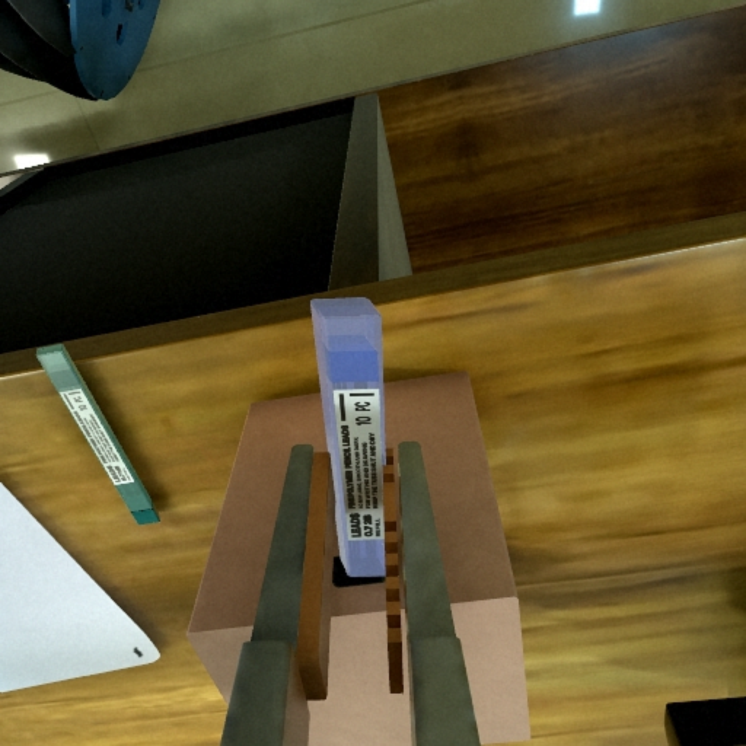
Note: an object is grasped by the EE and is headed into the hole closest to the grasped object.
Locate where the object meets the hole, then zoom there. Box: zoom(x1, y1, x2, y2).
zoom(270, 420, 490, 640)
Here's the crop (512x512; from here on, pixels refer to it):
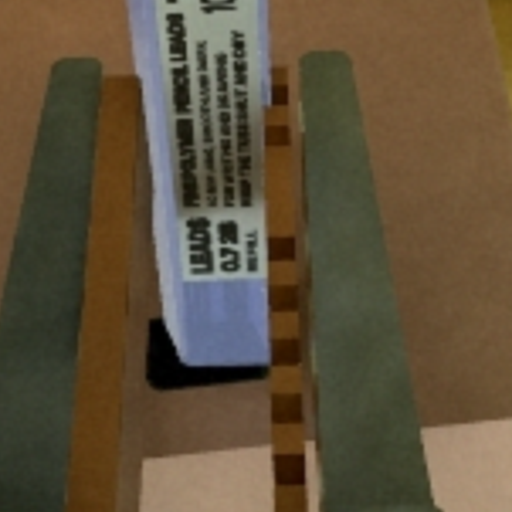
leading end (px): x=220, y=341
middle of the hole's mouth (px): x=199, y=349
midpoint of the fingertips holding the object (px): x=206, y=126
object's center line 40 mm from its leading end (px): x=198, y=48
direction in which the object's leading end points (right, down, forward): [0.03, 0.76, 0.65]

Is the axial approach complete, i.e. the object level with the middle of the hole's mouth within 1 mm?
no
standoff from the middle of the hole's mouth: 4 mm
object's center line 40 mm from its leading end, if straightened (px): x=123, y=15
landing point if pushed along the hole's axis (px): x=229, y=369

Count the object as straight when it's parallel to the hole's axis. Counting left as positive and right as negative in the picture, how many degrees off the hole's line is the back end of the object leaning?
-7°

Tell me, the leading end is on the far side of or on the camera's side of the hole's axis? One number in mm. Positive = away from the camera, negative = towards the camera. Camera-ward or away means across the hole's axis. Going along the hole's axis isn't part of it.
-4

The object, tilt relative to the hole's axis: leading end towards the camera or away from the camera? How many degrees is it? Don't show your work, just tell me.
away, 8°
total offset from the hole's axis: 4 mm
